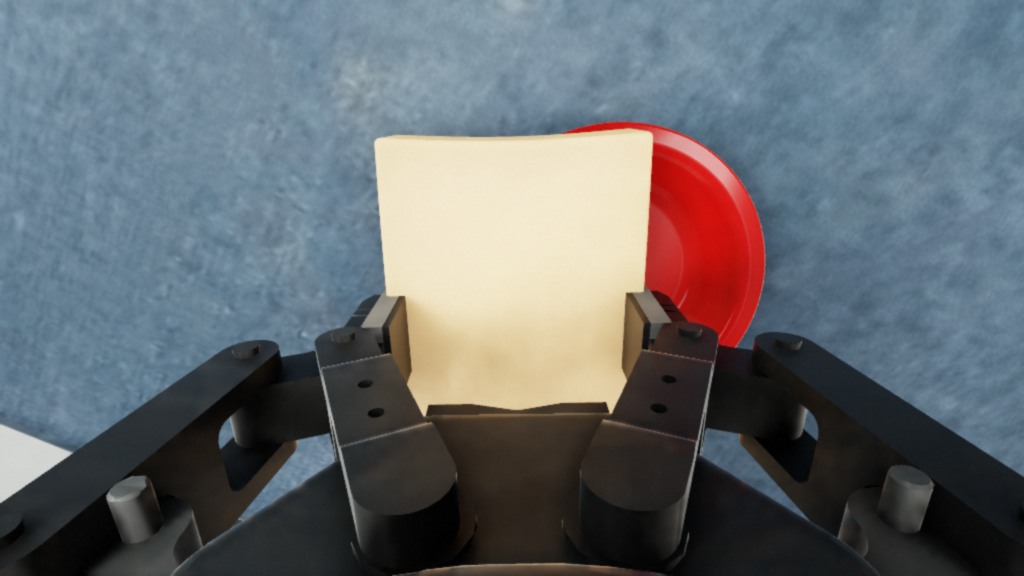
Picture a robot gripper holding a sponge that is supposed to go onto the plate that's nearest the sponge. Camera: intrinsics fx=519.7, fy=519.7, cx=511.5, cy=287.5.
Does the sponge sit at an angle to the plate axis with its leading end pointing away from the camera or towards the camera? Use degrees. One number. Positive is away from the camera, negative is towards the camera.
1.0
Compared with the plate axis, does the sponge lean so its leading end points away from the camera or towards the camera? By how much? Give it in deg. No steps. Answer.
1.0° away
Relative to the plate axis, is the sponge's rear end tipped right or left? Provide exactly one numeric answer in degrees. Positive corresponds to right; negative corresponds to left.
-0.1
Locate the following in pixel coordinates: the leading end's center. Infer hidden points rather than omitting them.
(515, 302)
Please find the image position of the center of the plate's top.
(611, 282)
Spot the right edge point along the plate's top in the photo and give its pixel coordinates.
(766, 237)
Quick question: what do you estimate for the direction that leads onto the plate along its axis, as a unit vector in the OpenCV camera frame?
[-0.01, -0.34, 0.94]
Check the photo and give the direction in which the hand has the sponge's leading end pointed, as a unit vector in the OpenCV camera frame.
[0.00, -0.32, 0.95]
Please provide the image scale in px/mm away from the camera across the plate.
2.9
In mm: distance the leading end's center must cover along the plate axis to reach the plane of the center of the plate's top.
3.9 mm
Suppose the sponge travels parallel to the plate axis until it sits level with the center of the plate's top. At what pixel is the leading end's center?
(514, 298)
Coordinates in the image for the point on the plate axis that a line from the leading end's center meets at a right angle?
(614, 287)
